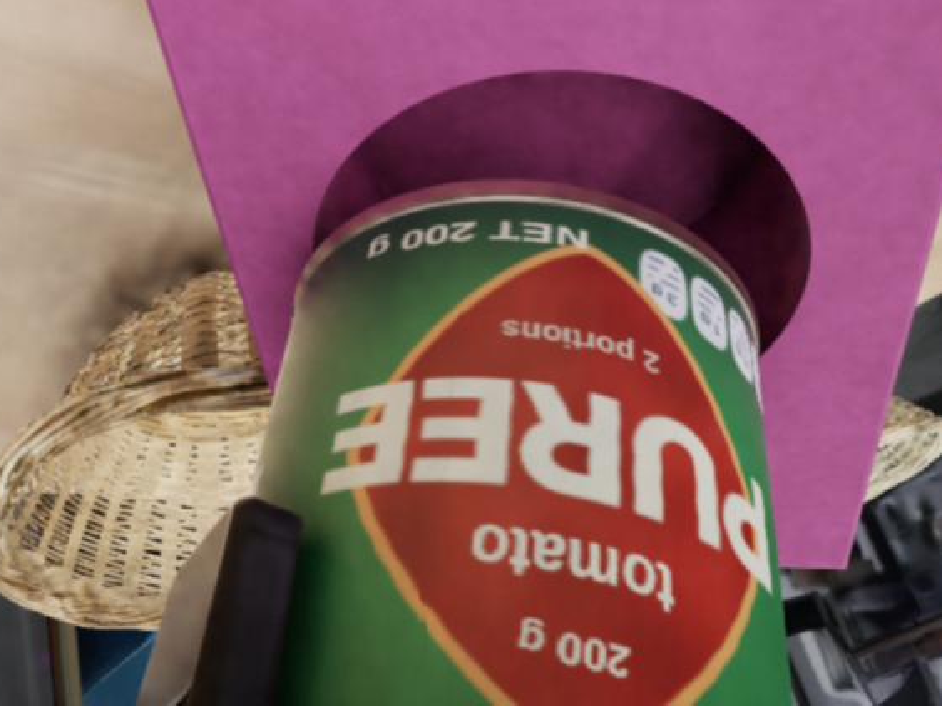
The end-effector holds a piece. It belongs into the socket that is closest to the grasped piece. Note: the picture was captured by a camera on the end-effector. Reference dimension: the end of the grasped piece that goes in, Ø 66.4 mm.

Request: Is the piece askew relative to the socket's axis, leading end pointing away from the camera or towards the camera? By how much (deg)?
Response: Towards, 5°

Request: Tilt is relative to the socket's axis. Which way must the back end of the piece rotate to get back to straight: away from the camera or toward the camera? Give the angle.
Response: Toward the camera, 5°
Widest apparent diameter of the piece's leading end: 463 px
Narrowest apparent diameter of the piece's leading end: 281 px
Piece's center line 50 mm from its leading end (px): (492, 686)
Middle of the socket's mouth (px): (552, 274)
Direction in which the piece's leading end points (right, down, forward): [0.15, -0.73, 0.67]

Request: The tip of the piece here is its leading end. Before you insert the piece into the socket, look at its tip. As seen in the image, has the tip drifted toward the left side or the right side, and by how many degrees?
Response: The right side, 2 degrees

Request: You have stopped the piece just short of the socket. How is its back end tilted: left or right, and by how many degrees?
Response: Left, 2°

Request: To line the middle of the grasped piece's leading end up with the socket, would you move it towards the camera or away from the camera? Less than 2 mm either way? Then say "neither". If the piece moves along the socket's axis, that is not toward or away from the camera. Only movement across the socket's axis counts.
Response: Towards

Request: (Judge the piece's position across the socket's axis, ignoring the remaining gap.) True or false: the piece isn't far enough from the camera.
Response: False
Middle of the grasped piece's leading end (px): (518, 339)
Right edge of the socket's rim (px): (807, 279)
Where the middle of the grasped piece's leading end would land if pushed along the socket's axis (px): (519, 317)
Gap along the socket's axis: 4.4 mm
